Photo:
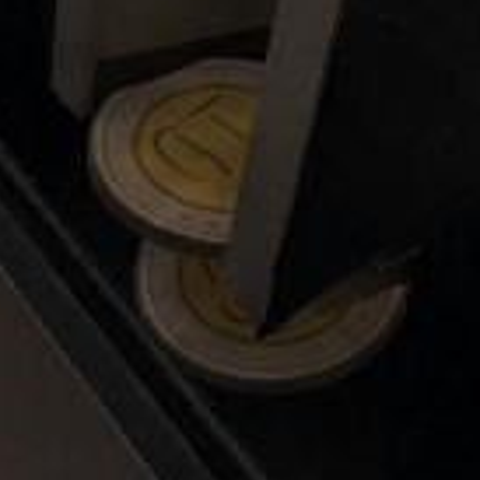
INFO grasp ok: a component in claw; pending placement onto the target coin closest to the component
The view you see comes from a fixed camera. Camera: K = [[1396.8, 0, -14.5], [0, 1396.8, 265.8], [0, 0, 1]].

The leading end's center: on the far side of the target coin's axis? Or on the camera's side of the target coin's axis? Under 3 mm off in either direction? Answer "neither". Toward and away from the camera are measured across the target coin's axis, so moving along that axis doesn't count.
far side
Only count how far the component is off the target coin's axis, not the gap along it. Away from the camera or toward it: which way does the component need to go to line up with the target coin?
toward
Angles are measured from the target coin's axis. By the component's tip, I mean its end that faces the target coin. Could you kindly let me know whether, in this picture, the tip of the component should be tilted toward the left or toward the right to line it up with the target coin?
The tip should be tilted toward the right.
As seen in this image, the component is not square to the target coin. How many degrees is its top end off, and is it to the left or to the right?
10 degrees, to the right
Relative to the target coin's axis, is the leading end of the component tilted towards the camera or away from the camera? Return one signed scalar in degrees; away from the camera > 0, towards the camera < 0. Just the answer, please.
-6
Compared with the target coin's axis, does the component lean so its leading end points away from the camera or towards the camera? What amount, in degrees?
towards, 6°
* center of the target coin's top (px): [268, 267]
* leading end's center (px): [225, 160]
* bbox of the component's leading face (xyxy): [87, 71, 365, 261]
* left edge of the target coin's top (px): [132, 277]
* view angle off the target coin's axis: 36°
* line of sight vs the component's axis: 47°
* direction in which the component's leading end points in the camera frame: [0.02, 0.68, 0.74]
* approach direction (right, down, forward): [0.20, 0.58, 0.79]
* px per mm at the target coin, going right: 10.3
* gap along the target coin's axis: 10 mm
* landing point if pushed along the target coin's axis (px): [231, 220]
